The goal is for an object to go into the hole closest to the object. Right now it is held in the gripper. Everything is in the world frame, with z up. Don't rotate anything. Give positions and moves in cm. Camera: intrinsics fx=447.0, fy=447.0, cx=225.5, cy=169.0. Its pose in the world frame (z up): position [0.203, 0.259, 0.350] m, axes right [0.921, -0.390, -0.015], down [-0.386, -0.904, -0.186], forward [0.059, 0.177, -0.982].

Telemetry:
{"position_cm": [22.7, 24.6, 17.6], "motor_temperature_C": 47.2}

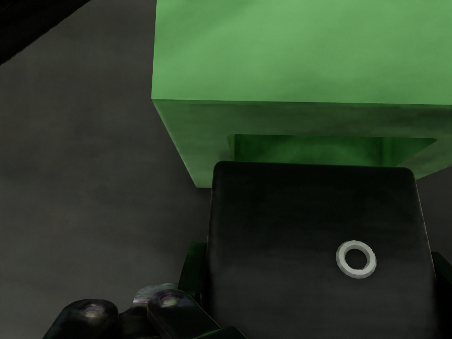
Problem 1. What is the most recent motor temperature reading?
47.2 C
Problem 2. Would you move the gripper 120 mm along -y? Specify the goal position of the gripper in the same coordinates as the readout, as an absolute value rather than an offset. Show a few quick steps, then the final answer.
Now at [22.7, 24.6, 17.6]
Move by [0.0, -12.0, 0.0]
x: 22.7 + 0.0 = 22.7
y: 24.6 - 12.0 = 12.6
z: 17.6 + 0.0 = 17.6
Final answer: [22.7, 12.6, 17.6]
